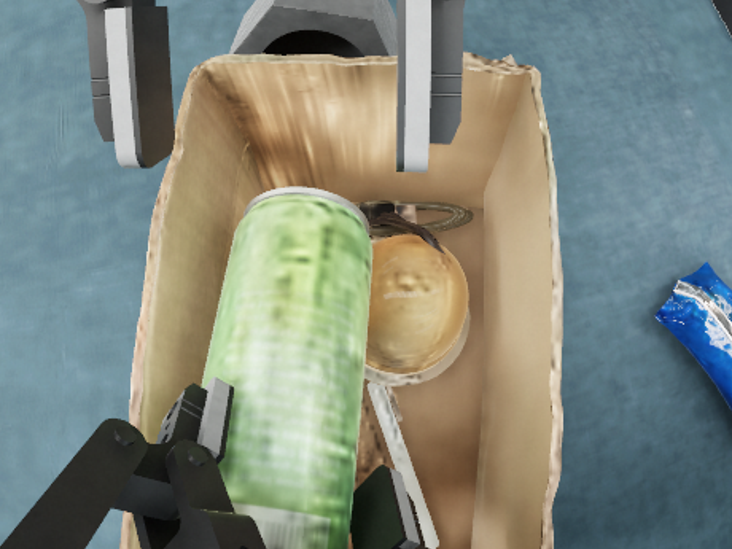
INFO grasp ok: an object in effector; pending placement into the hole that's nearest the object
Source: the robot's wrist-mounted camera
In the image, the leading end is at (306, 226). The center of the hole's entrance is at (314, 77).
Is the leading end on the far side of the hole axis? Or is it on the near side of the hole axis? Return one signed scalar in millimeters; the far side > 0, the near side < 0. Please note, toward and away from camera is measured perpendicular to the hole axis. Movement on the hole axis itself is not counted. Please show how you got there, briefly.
Leading end at (306, 226), hole at (314, 77)
Gap along the axis ≈ 92.2 mm
Pushed straight in, it lands at (329, 87)
Its miss has a component of 6.4 px to the far side
Scale that way ≈ 1.48 px/mm
Offset = 6.4 / 1.48 = 4.3 mm
Final answer: 4.3
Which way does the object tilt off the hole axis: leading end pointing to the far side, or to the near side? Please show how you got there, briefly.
Leading end at (306, 226)
50 mm back along its center line: (290, 336)
If it were straight, that would be at (288, 333)
The difference has a component of 2.6 px to the far side
At about 1.19 px/mm, that's 2.6 / 1.19 = 2.2 mm
Its back end leans asin(2.2 / 50) = 3° that way, so its leading end points to the near side
Final answer: near side
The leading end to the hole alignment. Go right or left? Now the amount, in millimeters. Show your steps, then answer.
Leading end at (306, 226), hole at (314, 77)
Gap along the axis ≈ 92.2 mm
Pushed straight in, it lands at (329, 87)
Its miss has a component of 16.4 px right
Scale that way ≈ 1.92 px/mm
Offset = 16.4 / 1.92 = 8.5 mm
Final answer: 8.5 mm left
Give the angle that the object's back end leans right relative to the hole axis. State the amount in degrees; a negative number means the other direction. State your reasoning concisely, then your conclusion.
Leading end at (306, 226)
50 mm back along its center line: (290, 336)
If it were straight, that would be at (288, 333)
The difference has a component of 2.3 px right
At about 2.7 px/mm, that's 2.3 / 2.7 = 0.9 mm
Its back end leans asin(0.9 / 50) = 1° that way, so its leading end points left
Final answer: 1
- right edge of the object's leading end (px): (368, 237)
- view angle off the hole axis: 39 deg
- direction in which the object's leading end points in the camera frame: [0.11, -0.77, 0.62]
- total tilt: 3 deg
